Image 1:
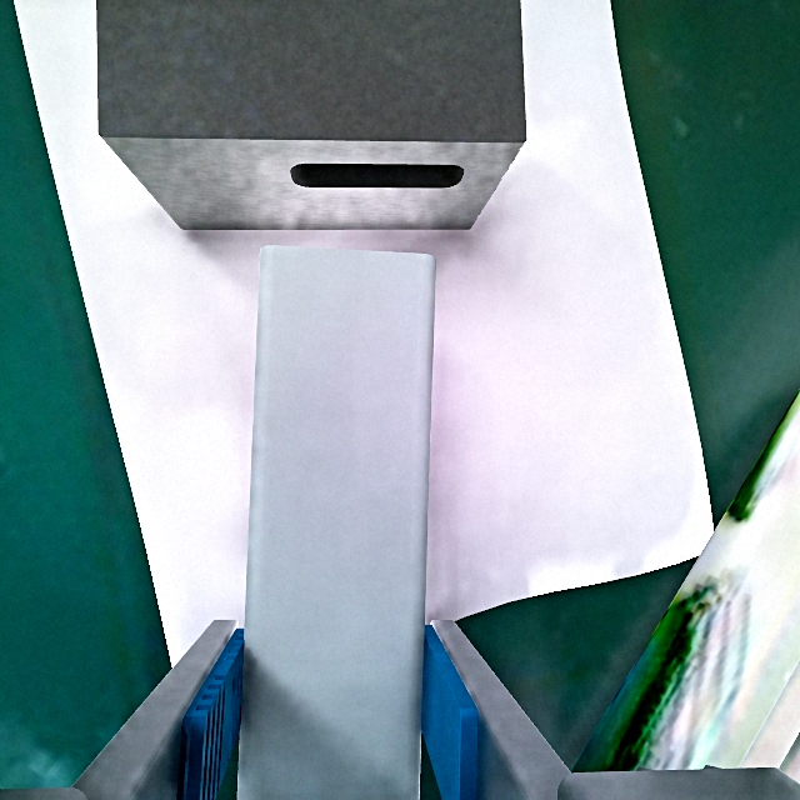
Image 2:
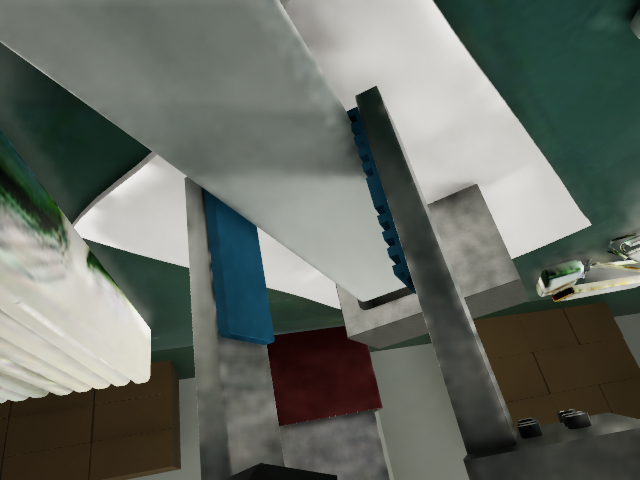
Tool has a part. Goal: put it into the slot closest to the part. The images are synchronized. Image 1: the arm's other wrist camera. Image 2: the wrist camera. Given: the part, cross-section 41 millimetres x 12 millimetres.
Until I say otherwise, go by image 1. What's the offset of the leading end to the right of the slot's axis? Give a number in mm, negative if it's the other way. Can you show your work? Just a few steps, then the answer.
Leading end at (349,257), slot at (378,176)
Gap along the axis ≈ 21.0 mm
Pushed straight in, it lands at (346,170)
Its miss has a component of 31.3 px to the left
Scale that way ≈ 4.14 px/mm
Offset = 31.3 / 4.14 = 7.6 mm
Answer: -7.6
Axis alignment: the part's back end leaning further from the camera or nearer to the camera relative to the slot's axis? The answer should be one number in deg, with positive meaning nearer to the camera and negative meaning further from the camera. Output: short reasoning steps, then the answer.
If it were straight, the part would be seen about 73° from end-on
It's seen about 74° from end-on
Its back end leans 74 - 73 = 1° further from the camera, so its leading end points nearer to the camera
Answer: -1
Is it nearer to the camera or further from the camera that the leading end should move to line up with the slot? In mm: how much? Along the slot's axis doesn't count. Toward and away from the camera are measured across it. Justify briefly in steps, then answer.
Image 1: leading end at (349,257), slot at (378,176)
Image 2: leading end at (394,277), slot at (393,287)
Let g be the gap along the axis, d the offset away from image 1's camera, and s the offset to the right in image 1
s ≈ -7.6 mm
In image 1 it looks 17.5 mm out along the axis: 0.91 g + 0.41 d + 0.01 s = 17.5
In image 2 it looks 2.1 mm out along the axis: 0.41 g + 0.76 d + 0.51 s = 2.1
Solving: g = 20.8 mm, d = -3.4 mm
Answer: 3.4 mm further
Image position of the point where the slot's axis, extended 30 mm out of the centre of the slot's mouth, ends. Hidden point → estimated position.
(382,297)
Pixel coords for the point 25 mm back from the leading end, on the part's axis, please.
(345,362)
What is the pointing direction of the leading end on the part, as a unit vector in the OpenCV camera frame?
[0.03, -1.00, 0.03]
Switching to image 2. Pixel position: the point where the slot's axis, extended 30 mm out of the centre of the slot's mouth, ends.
(371,272)
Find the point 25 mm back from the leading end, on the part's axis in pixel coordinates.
(378,260)
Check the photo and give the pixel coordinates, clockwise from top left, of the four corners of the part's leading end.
(352,281), (432,250), (441,273), (358,303)
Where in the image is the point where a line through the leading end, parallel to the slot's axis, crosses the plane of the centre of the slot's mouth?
(408,288)
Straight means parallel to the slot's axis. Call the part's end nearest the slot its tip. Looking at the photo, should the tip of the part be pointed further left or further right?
It should be pointed further right.
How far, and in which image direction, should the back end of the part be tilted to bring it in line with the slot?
4° to the left
